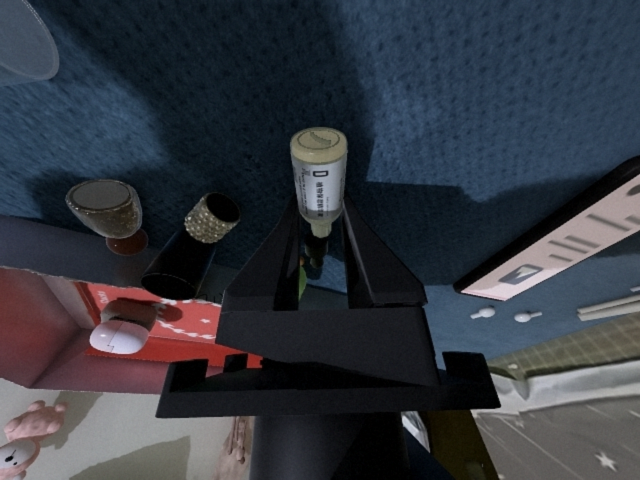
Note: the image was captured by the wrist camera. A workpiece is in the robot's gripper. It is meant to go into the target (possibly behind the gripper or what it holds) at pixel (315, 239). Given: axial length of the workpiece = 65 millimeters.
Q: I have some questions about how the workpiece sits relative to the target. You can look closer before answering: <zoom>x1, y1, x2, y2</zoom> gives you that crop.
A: <zoom>260, 150, 370, 260</zoom>
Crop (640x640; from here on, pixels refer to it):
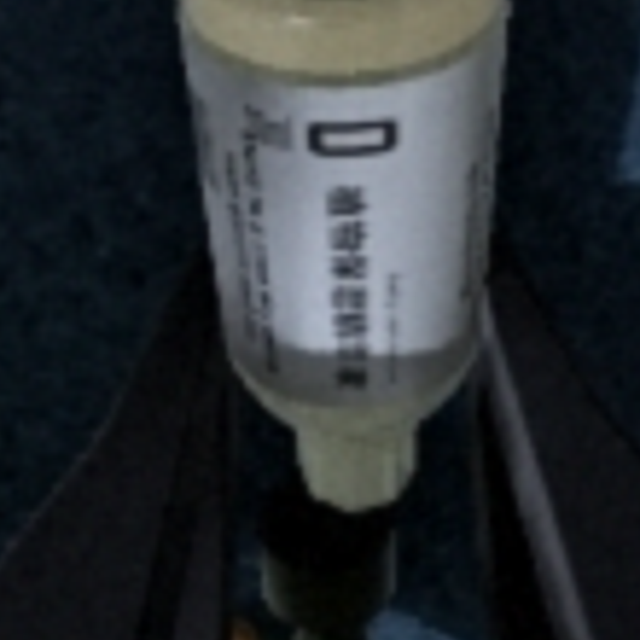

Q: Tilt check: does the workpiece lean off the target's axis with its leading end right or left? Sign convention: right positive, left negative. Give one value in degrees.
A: 0

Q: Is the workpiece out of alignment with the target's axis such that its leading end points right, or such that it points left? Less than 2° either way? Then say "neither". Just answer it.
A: neither

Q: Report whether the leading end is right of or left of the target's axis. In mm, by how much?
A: 4 mm right

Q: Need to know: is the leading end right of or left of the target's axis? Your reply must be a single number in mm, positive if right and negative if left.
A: 4
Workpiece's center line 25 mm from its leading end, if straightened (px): (350, 293)
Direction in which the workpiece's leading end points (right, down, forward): [0.03, 0.63, 0.78]
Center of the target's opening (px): (325, 522)
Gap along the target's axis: 12 mm
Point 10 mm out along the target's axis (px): (321, 465)
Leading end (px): (356, 467)

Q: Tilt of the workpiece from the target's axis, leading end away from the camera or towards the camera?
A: Away

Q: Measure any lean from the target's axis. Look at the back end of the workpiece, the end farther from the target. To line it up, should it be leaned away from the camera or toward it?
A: Away

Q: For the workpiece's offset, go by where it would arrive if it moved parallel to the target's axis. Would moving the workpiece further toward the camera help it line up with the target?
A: No

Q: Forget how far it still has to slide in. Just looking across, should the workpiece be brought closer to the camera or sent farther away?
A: farther away
